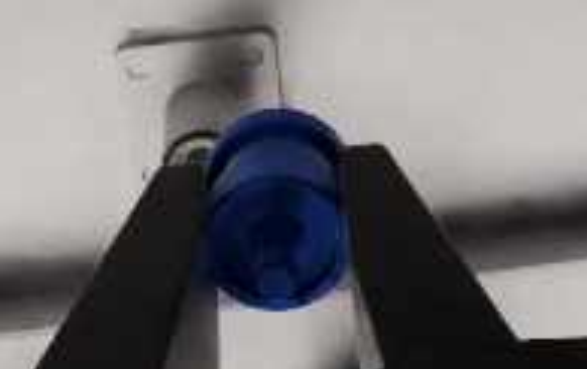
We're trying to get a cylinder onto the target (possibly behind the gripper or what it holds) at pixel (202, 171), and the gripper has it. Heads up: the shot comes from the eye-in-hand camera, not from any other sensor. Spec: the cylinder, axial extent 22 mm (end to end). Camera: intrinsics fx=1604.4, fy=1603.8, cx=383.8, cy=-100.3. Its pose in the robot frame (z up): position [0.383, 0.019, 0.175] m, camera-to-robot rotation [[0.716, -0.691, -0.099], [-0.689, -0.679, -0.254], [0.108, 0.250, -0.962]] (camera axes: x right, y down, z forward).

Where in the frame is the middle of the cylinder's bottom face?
[279, 175]
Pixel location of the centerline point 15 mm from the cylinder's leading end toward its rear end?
[277, 246]
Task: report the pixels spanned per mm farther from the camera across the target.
9.1
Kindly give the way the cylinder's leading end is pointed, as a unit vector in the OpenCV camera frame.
[-0.05, -0.25, 0.97]
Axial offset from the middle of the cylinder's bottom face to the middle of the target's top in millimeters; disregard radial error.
7 mm
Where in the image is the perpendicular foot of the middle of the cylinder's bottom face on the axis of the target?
[202, 199]
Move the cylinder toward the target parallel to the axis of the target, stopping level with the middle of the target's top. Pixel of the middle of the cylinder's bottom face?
[276, 148]
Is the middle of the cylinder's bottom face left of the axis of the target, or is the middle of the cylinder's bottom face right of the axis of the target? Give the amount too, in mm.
8 mm right
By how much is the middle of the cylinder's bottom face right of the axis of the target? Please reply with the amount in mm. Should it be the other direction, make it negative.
8
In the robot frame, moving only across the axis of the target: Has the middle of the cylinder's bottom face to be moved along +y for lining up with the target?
yes
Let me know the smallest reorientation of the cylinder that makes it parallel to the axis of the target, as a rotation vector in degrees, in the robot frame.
[2, 2, 0]
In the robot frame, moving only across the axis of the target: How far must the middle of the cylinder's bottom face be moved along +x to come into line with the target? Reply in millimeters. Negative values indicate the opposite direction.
-7
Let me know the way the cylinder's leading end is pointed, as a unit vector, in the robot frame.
[0.04, -0.04, -1.00]
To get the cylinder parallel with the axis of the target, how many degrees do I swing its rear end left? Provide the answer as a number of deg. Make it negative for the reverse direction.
-3.3
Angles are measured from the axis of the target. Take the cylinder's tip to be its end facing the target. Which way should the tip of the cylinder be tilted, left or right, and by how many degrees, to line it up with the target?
Left, 3.3 degrees
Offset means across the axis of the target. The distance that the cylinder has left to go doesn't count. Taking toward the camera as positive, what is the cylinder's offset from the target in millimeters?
2 mm
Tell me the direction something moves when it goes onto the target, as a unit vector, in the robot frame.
[0.00, 0.00, -1.00]
